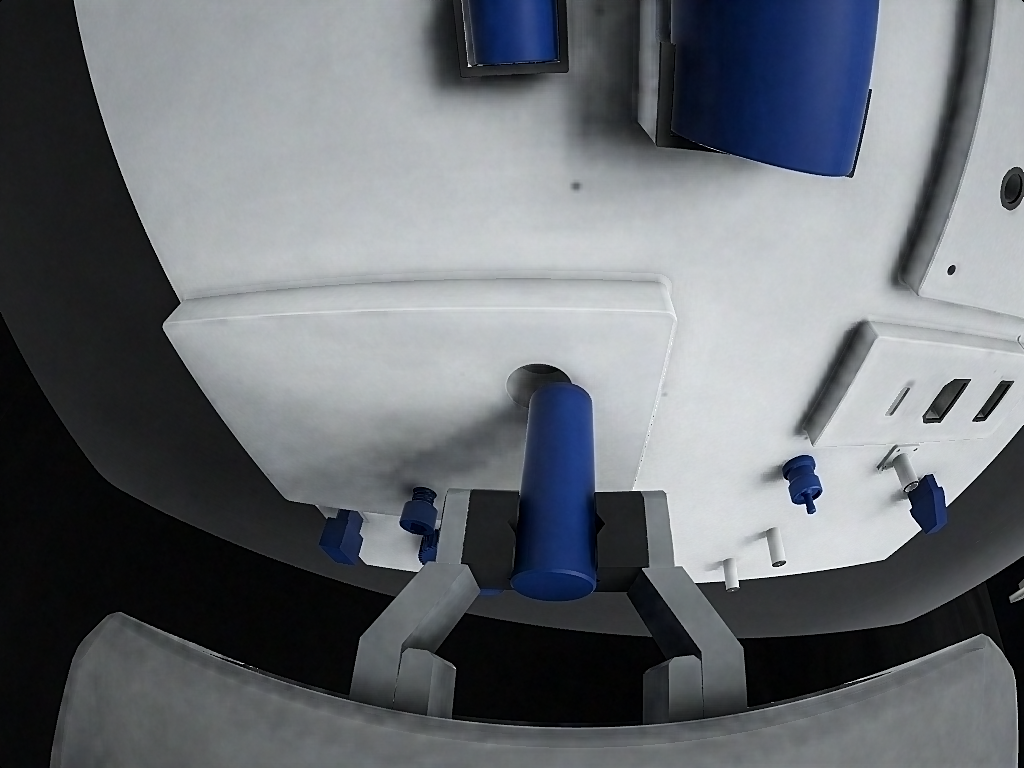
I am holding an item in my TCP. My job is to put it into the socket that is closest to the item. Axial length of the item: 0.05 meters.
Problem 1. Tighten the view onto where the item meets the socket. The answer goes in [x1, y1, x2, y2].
[430, 340, 730, 640]
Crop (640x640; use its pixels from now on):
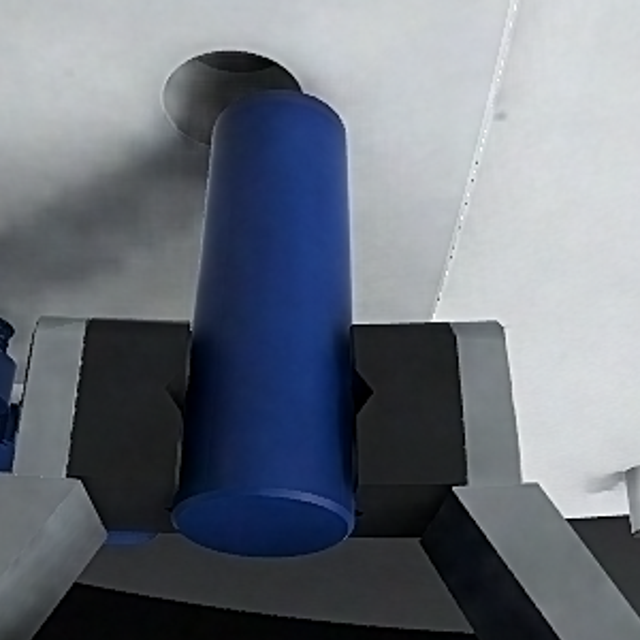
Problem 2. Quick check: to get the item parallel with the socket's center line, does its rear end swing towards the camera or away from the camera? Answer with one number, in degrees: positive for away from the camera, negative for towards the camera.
4
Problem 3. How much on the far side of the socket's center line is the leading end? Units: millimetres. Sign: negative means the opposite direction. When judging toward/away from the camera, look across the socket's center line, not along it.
3.6
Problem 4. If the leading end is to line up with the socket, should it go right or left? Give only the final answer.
Left
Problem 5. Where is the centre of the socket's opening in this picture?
(232, 103)
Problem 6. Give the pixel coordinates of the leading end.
(279, 136)
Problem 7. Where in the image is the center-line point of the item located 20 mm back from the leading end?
(275, 267)
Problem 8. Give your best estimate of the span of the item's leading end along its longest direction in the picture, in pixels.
133
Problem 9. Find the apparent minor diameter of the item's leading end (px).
95
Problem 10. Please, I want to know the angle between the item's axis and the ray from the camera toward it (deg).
44
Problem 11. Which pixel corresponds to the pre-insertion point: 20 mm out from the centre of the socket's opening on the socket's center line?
(222, 238)
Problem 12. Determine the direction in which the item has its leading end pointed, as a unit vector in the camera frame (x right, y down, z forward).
[0.10, -0.67, 0.74]
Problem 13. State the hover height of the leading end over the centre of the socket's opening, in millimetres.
1.8
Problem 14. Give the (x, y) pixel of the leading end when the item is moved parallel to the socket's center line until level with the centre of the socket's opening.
(279, 126)
